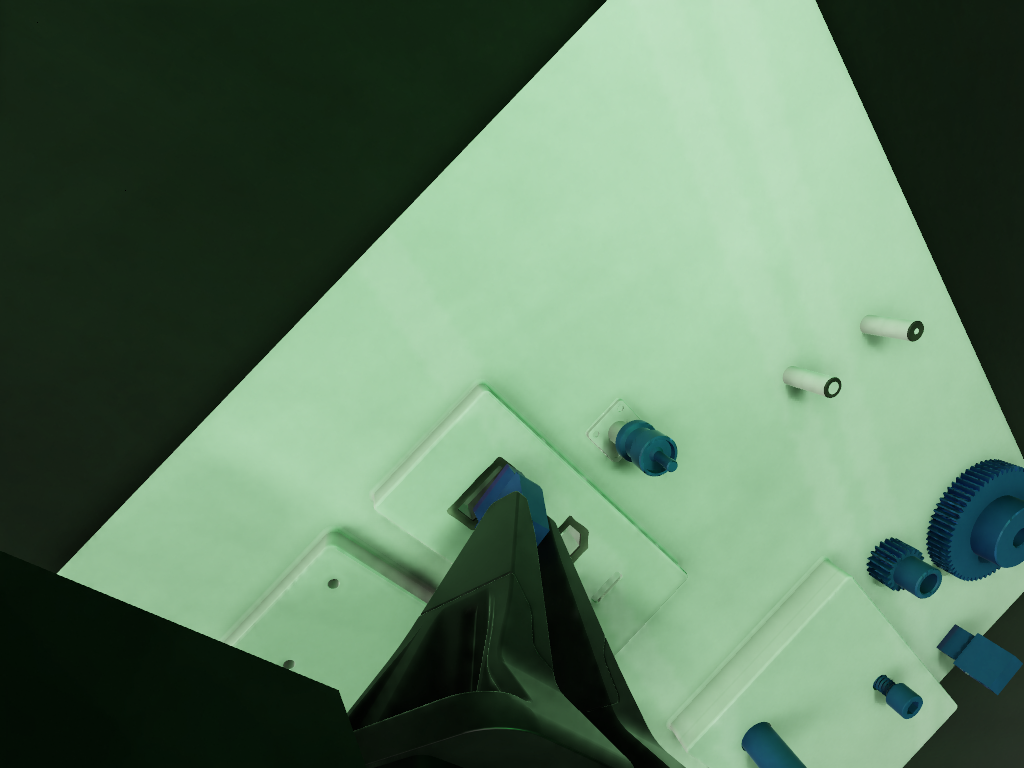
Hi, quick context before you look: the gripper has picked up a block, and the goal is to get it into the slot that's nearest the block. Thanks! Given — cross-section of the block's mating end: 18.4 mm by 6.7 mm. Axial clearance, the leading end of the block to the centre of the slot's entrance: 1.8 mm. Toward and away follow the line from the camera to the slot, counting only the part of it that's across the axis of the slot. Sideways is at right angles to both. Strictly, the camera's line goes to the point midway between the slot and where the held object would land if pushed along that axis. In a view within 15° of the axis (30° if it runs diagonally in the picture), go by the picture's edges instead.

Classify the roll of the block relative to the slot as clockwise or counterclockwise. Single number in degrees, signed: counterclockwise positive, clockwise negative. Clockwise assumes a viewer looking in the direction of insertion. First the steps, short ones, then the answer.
Across its leading end, its midline runs from [480, 513] to [514, 467]
Matched to the slot, that would run from [477, 511] to [517, 469]
So it's rolled about 8° counterclockwise
Answer: +8
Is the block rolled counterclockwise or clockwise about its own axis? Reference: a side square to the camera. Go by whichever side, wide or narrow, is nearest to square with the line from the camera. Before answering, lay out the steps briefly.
Across its leading end, its midline runs from [480, 513] to [514, 467]
Square to the camera, that would run from [472, 506] to [521, 475]
So it's rolled about 25° counterclockwise
Answer: Counterclockwise
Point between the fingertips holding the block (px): [517, 510]
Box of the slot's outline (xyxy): [457, 464, 515, 522]
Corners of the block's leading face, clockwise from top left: [506, 463], [522, 472], [488, 517], [472, 509]
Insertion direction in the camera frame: [-0.28, -0.26, 0.92]
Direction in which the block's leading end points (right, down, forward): [-0.33, -0.30, 0.90]
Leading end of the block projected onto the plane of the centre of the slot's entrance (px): [495, 488]
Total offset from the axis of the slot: 3.5 mm
